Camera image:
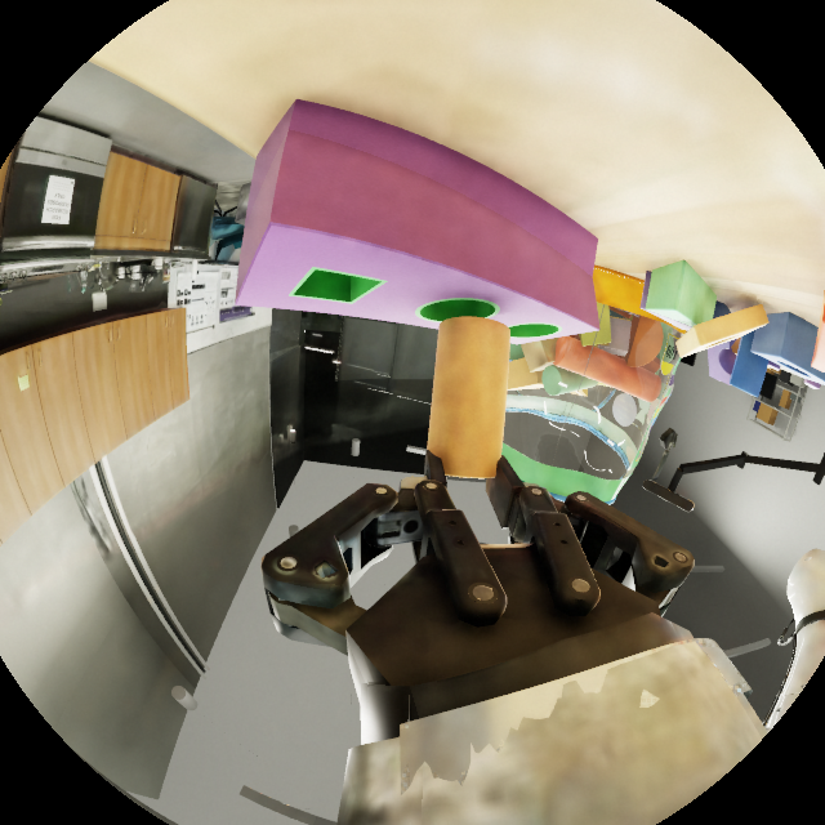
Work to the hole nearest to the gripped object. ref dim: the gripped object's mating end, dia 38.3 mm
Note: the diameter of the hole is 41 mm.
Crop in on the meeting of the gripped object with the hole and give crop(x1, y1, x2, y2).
crop(370, 230, 660, 520)
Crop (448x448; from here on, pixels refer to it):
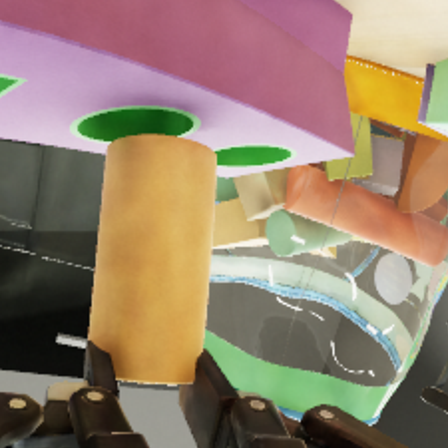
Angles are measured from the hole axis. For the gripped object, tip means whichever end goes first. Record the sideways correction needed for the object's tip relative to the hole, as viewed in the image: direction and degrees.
Left, 7°
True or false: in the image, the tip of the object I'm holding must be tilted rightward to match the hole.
False
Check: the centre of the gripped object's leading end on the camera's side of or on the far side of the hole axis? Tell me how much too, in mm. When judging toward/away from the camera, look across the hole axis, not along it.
Hard to tell from this view: somewhere between 4 mm to the camera's side and 7 mm to the far side. I'd look again from closer, or from another side.
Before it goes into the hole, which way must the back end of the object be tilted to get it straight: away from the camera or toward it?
The back end must be tilted 3° away from the camera.
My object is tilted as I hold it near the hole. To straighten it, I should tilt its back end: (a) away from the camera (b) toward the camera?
a
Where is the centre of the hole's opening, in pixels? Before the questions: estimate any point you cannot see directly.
(135, 127)
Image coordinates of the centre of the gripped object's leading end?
(162, 152)
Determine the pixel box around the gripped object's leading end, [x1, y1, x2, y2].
[106, 133, 217, 167]
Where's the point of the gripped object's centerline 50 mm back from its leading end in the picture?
(151, 298)
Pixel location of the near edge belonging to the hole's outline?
(132, 108)
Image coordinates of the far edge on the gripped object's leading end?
(161, 167)
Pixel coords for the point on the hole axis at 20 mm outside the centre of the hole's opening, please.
(138, 183)
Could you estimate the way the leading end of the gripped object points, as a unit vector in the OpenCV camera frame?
[0.09, -1.00, 0.03]
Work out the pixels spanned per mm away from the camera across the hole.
0.8
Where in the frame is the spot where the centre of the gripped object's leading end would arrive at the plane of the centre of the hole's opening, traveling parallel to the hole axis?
(160, 124)
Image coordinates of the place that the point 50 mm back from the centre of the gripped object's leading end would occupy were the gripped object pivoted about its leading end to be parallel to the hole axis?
(168, 299)
